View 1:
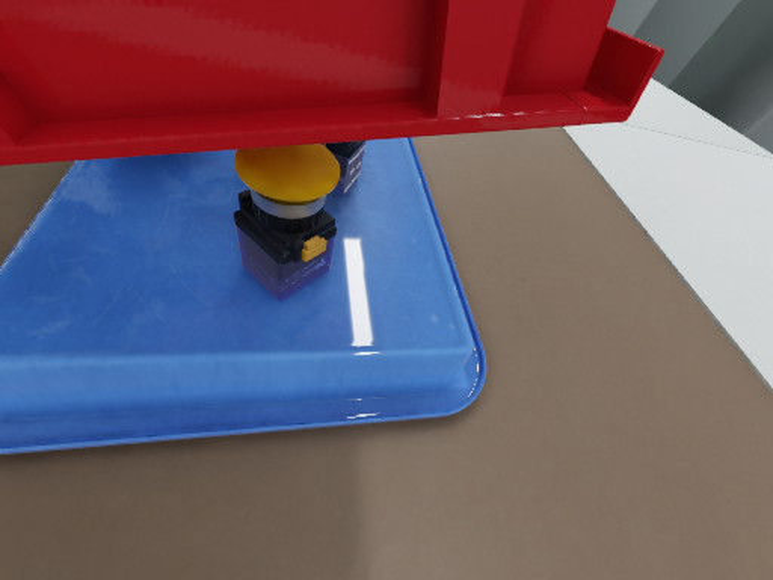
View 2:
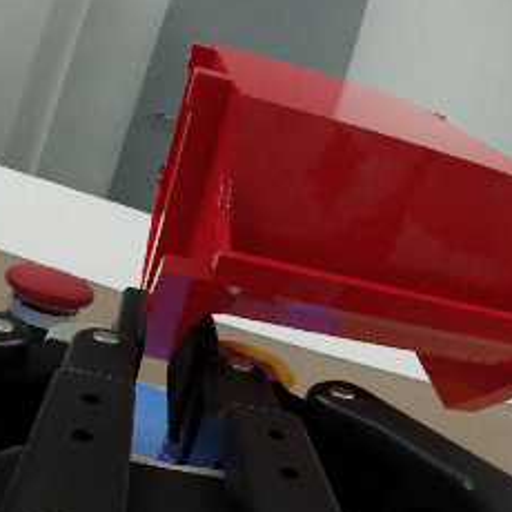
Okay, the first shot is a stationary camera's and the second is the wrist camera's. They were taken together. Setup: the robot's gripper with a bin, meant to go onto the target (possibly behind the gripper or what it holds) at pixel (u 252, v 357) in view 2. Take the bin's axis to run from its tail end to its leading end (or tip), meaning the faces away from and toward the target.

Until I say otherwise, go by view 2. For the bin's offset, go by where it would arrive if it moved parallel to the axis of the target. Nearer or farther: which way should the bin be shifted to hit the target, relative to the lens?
Nearer

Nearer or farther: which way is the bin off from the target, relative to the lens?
Farther

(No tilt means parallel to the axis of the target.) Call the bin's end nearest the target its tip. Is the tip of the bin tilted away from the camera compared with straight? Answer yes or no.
yes
